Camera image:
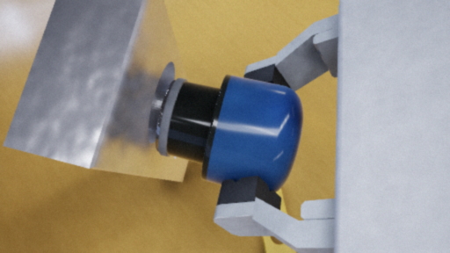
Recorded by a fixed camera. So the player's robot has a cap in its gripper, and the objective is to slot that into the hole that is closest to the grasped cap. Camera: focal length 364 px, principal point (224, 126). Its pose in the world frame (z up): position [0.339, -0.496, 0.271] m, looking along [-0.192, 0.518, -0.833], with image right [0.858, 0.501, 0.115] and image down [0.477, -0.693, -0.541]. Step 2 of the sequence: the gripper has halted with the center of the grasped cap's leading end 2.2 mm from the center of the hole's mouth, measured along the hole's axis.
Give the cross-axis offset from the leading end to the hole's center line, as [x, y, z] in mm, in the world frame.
[-0.6, 1.8, 5.2]

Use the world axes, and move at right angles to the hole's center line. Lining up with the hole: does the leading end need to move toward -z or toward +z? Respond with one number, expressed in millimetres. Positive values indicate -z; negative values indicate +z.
-5.2

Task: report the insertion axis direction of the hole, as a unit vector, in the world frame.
[-0.95, -0.30, 0.00]

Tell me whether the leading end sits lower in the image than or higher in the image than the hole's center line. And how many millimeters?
Lower, 4.5 mm

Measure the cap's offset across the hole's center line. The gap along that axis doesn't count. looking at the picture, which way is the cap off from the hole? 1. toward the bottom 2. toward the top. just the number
1

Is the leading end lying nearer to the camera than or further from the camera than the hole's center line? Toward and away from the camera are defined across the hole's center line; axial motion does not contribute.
Further

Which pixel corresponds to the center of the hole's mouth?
(162, 102)

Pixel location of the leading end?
(166, 115)

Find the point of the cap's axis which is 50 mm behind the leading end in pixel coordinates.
(289, 144)

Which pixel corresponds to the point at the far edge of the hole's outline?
(169, 105)

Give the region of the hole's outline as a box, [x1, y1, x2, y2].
[148, 61, 174, 143]

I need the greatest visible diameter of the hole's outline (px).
84 px

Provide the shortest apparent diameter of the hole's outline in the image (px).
18 px

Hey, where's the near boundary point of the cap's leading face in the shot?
(158, 114)

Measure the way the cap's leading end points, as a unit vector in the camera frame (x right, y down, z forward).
[-0.97, -0.23, 0.04]

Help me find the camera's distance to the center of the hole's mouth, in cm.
14.4 cm

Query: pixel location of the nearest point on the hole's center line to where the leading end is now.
(167, 104)

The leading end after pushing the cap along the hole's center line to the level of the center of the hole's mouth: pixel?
(161, 114)
